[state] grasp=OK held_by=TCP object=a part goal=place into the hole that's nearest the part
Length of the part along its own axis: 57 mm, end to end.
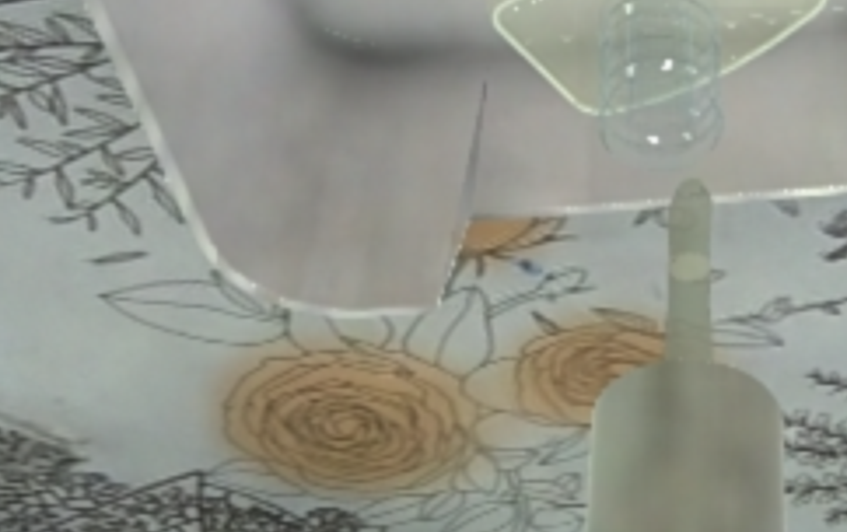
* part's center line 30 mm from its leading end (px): (686, 448)
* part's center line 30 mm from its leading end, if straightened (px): (695, 463)
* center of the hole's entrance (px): (660, 134)
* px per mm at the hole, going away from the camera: 7.6
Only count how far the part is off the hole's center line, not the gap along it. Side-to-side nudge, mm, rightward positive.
-2.7 mm
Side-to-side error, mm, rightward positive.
2.7 mm
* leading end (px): (690, 186)
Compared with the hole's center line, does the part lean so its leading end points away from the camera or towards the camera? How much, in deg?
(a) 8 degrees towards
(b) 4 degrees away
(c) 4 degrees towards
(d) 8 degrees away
b
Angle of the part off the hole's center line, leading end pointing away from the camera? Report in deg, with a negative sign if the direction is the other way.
+4
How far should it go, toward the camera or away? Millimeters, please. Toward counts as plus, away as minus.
+2.7 mm
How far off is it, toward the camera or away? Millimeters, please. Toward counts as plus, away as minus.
-2.7 mm
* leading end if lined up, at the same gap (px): (660, 166)
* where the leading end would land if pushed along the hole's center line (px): (689, 154)
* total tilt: 4 degrees
